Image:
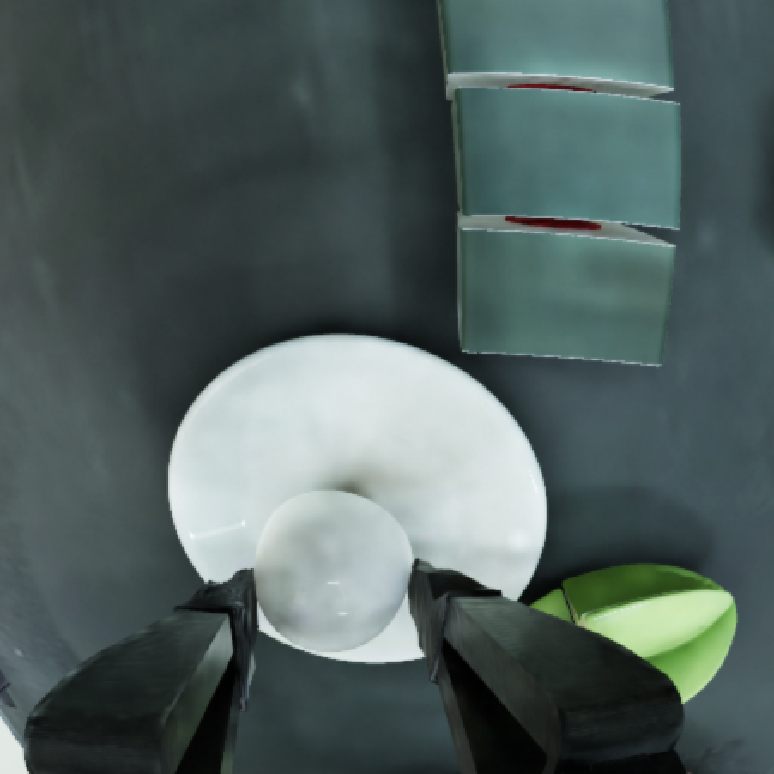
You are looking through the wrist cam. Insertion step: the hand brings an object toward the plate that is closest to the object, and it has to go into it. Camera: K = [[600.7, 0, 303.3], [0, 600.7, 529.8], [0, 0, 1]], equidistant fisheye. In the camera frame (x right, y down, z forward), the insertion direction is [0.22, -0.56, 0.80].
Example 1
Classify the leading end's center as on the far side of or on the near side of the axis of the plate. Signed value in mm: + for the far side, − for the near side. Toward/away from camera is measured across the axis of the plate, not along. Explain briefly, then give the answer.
Leading end at (336, 554), plate at (346, 527)
Gap along the axis ≈ 7.5 mm
Pushed straight in, it lands at (341, 537)
Its miss has a component of 11.0 px to the far side
Scale that way ≈ 3.15 px/mm
Offset = 11.0 / 3.15 = 3.5 mm
Answer: +3.5

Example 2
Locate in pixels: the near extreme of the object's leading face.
(354, 492)

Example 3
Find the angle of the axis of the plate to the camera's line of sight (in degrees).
35°

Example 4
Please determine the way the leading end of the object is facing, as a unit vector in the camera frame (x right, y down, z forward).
[0.22, -0.56, 0.80]

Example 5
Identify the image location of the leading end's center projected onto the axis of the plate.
(342, 544)
